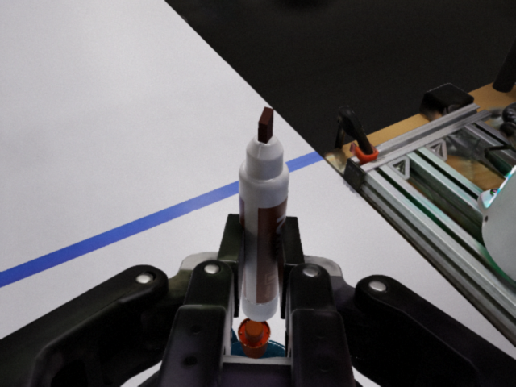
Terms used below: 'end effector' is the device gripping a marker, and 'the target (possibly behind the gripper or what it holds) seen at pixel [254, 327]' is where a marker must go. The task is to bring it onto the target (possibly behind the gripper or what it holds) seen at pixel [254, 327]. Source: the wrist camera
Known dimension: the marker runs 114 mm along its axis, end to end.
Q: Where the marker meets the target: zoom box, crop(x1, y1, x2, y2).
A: crop(190, 260, 300, 370)
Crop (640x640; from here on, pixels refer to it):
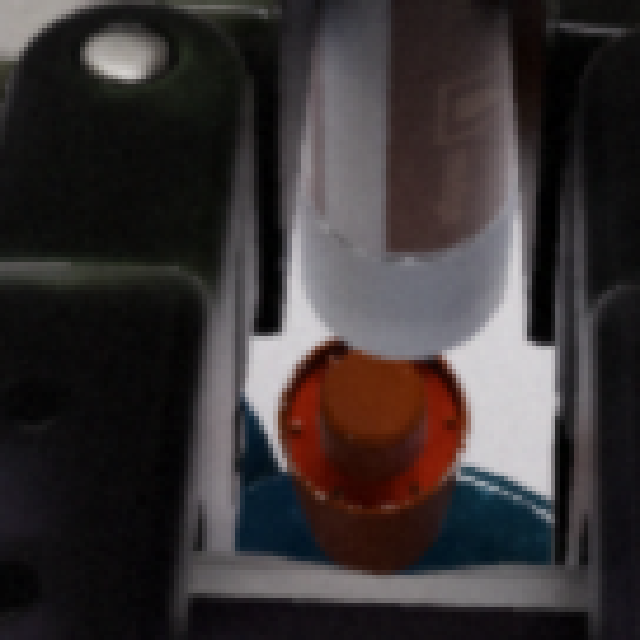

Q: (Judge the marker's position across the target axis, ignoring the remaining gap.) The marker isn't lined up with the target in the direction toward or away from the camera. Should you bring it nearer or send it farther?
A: Farther

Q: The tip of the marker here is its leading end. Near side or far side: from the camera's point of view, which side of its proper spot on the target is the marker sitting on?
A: Near side

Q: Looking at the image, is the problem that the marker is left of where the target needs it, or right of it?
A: It's right of it.

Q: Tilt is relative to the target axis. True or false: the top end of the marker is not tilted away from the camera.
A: False

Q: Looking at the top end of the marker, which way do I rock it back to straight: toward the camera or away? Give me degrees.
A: Toward the camera, 2°

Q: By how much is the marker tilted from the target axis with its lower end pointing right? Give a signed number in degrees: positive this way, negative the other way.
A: -1

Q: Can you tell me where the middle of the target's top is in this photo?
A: (372, 394)

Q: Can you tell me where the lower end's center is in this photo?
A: (404, 263)

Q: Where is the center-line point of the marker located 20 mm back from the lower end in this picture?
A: (408, 138)

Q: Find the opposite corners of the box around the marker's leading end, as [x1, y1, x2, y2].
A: [299, 171, 509, 361]

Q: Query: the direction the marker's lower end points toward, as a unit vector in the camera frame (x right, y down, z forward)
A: [-0.01, 0.70, 0.71]

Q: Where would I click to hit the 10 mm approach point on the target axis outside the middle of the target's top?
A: (371, 347)

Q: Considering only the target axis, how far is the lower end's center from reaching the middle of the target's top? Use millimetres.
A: 31 mm

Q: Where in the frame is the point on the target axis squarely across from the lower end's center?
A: (368, 241)

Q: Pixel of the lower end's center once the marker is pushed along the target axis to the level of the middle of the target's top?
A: (404, 414)

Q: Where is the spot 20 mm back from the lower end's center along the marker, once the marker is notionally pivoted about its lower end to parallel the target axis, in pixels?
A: (404, 145)
